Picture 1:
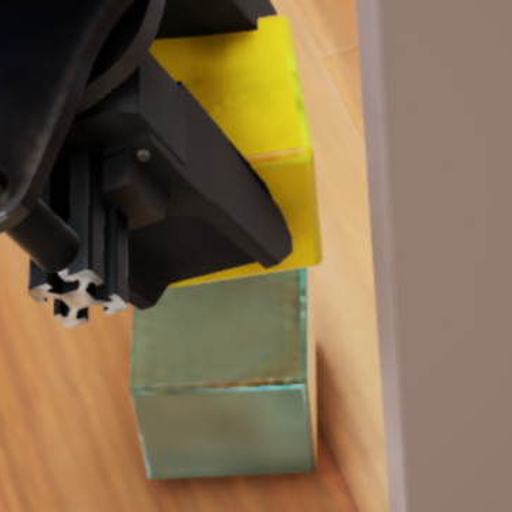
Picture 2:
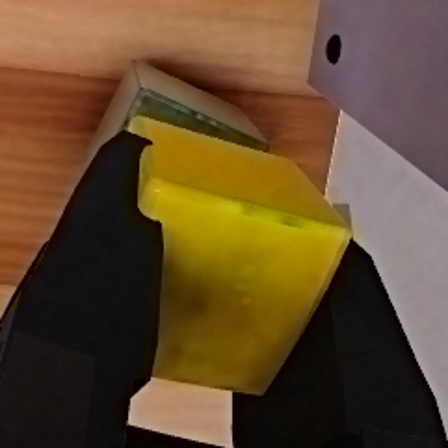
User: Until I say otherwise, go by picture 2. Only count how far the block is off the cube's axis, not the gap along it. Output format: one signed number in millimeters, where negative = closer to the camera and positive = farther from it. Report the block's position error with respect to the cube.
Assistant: -3.9
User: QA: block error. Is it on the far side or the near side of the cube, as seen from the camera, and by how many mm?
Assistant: Near side, 3.9 mm
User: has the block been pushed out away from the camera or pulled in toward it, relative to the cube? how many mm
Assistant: pulled in toward the camera, 3.9 mm
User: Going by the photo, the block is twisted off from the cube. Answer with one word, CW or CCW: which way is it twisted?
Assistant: CCW
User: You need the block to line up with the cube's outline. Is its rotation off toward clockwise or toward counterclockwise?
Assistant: It's off toward counterclockwise.
